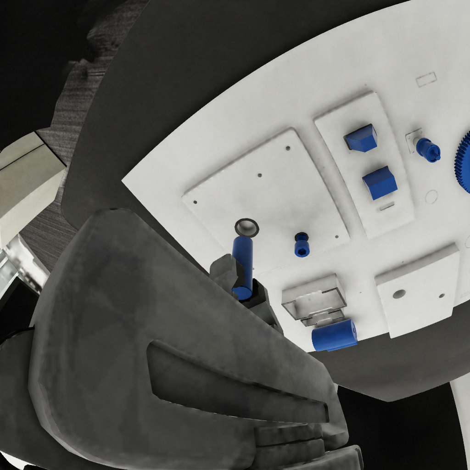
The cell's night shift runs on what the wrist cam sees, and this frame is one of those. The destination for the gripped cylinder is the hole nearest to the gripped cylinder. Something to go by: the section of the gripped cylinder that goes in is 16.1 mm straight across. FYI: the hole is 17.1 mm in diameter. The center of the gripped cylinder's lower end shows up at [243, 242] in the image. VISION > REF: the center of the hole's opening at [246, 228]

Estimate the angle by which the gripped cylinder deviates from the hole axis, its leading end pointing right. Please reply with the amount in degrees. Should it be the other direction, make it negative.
-7.3

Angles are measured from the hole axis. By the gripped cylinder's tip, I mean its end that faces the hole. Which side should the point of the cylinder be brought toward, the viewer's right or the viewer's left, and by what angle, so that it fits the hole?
The viewer's right, 7.3°

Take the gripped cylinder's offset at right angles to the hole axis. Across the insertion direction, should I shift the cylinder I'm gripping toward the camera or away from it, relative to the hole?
I should shift it away from the camera.

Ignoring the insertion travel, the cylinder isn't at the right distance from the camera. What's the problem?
It's too close to the camera.

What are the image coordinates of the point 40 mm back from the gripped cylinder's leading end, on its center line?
[241, 281]

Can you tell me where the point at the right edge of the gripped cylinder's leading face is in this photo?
[252, 244]

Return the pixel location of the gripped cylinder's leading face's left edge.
[233, 241]

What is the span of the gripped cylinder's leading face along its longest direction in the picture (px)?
20 px

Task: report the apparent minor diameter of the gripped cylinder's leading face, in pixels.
15 px

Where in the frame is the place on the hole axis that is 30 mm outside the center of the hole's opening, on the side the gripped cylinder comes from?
[241, 251]

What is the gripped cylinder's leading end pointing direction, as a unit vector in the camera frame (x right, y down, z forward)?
[0.06, -0.64, 0.77]

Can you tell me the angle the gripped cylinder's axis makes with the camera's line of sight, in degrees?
41.8 degrees

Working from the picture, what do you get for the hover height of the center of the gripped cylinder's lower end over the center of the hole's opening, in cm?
2.15 cm

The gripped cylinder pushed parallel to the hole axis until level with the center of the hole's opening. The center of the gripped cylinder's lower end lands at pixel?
[246, 226]

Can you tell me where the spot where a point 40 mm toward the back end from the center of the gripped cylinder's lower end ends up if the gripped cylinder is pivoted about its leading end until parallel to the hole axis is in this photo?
[233, 280]
